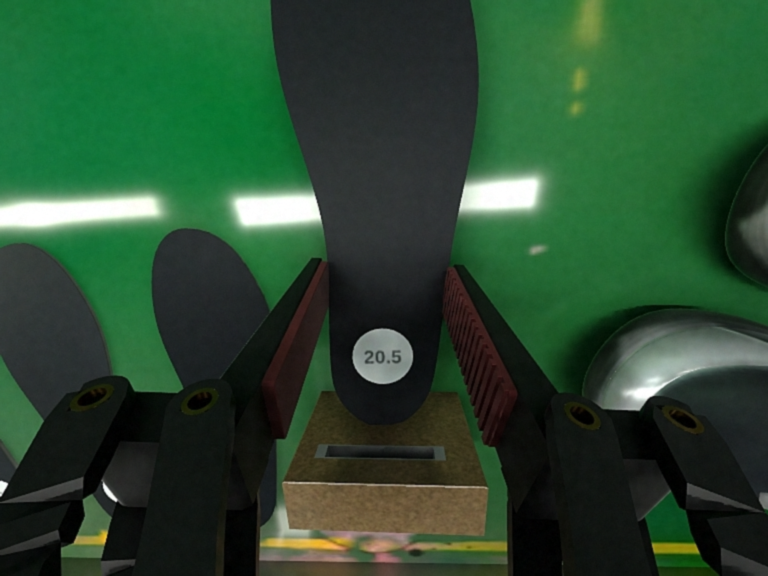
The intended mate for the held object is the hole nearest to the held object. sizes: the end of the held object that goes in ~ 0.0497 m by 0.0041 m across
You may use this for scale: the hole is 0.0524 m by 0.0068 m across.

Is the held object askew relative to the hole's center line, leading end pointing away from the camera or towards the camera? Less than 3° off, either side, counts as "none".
none
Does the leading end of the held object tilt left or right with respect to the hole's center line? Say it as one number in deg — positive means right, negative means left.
1
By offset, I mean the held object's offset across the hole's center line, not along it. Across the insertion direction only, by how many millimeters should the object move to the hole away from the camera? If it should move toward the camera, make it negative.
-15.7 mm
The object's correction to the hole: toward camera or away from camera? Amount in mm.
Toward camera, 15.7 mm.
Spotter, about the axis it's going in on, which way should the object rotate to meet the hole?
Clockwise
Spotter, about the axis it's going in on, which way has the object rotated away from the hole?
Counterclockwise
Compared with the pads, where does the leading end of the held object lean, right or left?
right
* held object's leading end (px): (384, 422)
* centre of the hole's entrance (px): (379, 452)
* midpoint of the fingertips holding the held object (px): (386, 283)
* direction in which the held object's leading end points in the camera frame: [0.04, 0.96, 0.27]
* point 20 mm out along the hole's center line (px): (378, 417)
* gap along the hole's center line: 3.6 mm
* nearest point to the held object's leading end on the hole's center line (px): (379, 445)
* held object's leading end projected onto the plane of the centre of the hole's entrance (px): (384, 427)
